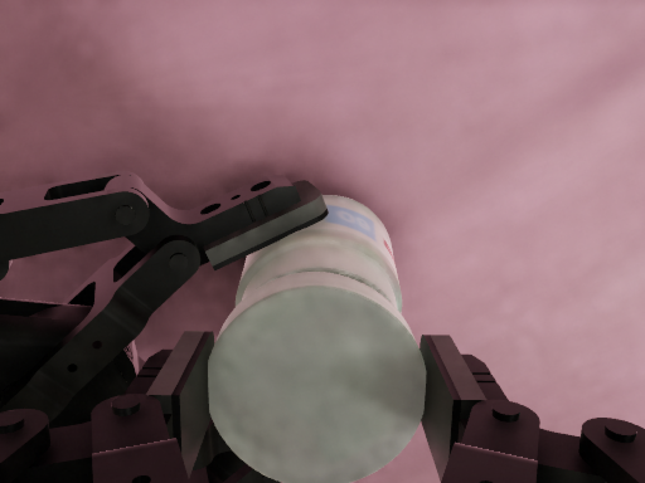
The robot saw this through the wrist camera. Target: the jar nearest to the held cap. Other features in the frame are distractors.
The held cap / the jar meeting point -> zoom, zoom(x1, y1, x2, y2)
zoom(130, 193, 420, 483)
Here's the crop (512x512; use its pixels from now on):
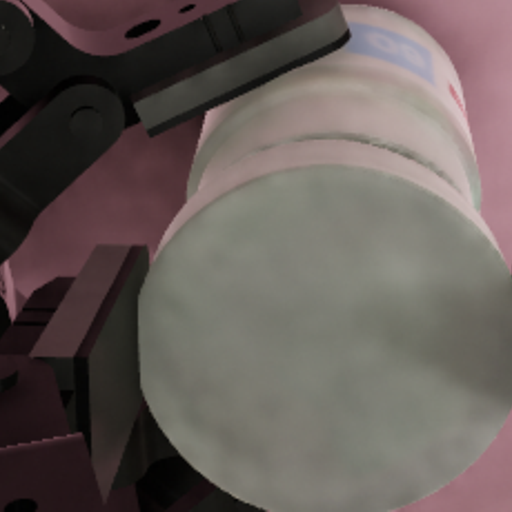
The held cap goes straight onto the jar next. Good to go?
Not yet. Swing the held cap's rear end 13.4 degrees away from the viewer, pivoting on its leading end. Move the held cap 4 mm toward the viewer. Then guide it straight on.
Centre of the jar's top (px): (330, 257)
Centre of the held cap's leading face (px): (328, 309)
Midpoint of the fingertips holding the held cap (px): (330, 318)
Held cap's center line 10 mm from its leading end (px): (327, 341)
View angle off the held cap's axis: 26.0 degrees
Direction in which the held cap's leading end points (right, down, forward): [0.01, -0.24, 0.97]
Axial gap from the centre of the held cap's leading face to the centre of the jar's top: 8 mm
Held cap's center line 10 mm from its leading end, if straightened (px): (327, 355)
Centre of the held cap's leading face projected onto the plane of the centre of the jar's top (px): (329, 275)
